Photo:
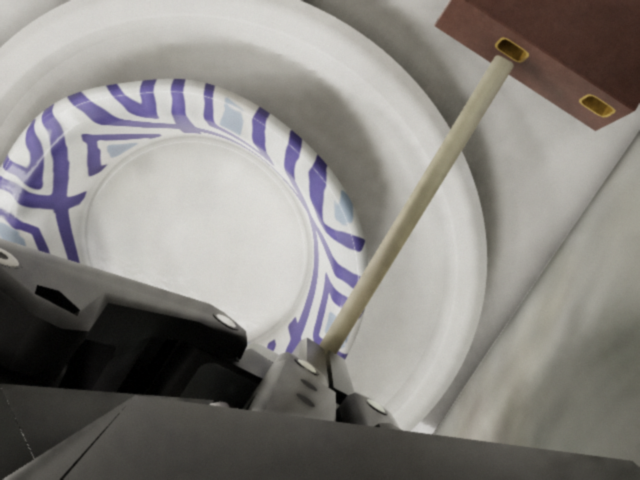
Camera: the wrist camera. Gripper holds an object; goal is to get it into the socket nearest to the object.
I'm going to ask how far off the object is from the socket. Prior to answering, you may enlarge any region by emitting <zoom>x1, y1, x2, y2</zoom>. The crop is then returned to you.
<zoom>430, 0, 560, 130</zoom>
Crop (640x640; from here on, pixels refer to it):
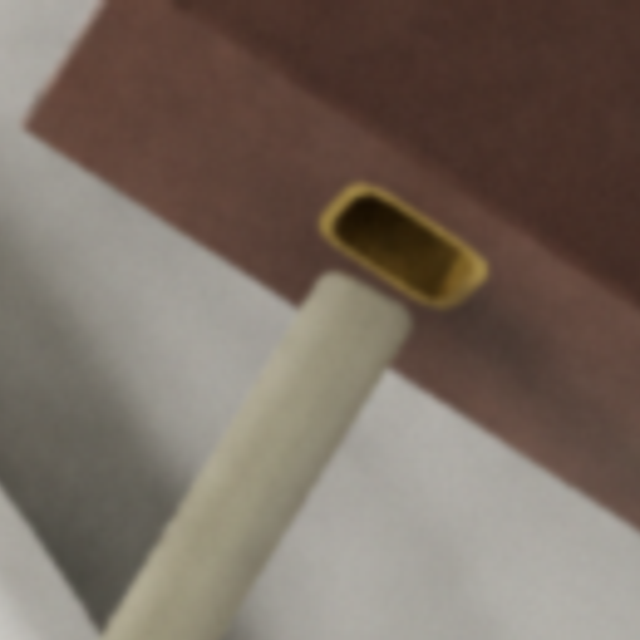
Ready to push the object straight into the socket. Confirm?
No. Turn the object 8° clockwise, as seen from its back end. Then guide it straight in.
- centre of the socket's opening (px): [402, 247]
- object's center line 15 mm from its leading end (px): [241, 505]
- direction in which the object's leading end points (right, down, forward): [0.53, -0.83, 0.15]
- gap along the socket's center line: 4.5 mm
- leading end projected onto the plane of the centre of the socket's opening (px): [401, 244]
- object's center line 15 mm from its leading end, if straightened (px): [242, 507]
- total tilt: 0°
